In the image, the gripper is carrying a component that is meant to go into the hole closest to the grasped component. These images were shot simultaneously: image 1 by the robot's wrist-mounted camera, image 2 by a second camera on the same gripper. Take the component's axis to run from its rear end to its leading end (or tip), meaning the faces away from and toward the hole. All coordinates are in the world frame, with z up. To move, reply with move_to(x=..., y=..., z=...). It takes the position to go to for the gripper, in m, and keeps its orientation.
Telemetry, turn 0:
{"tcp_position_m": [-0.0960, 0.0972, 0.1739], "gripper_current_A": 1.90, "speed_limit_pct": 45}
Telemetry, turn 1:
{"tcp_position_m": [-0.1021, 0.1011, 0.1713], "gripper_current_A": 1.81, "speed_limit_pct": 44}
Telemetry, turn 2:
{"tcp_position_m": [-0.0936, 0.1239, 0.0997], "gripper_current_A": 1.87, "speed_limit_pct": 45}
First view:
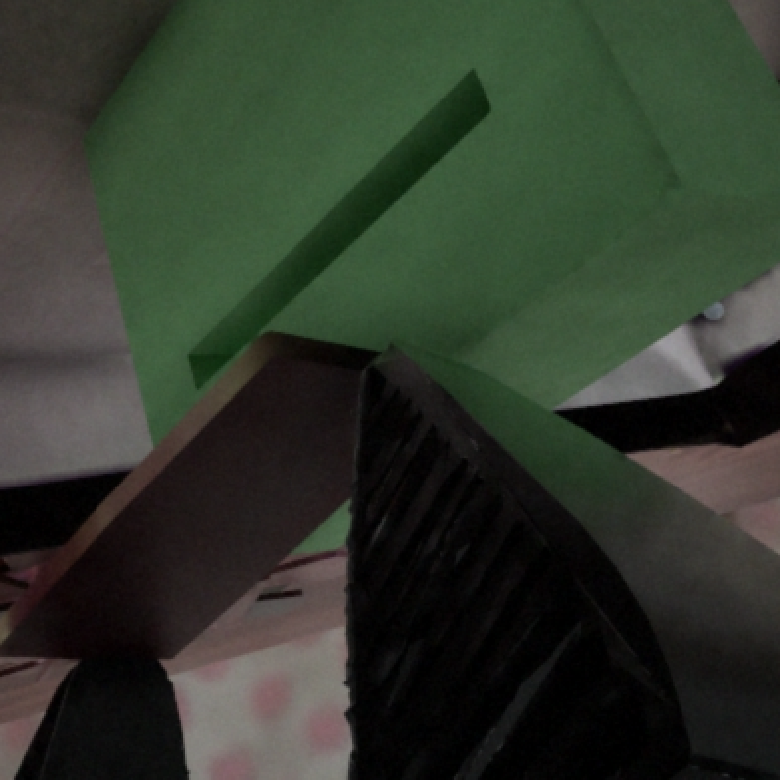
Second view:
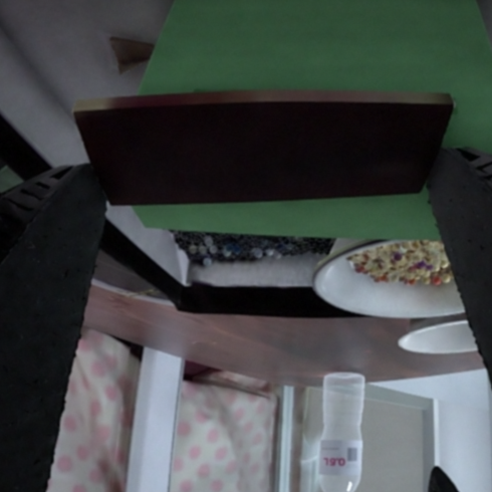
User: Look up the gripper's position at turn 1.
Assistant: [-0.1021, 0.1011, 0.1713]

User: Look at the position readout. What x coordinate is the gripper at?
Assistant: -0.0936
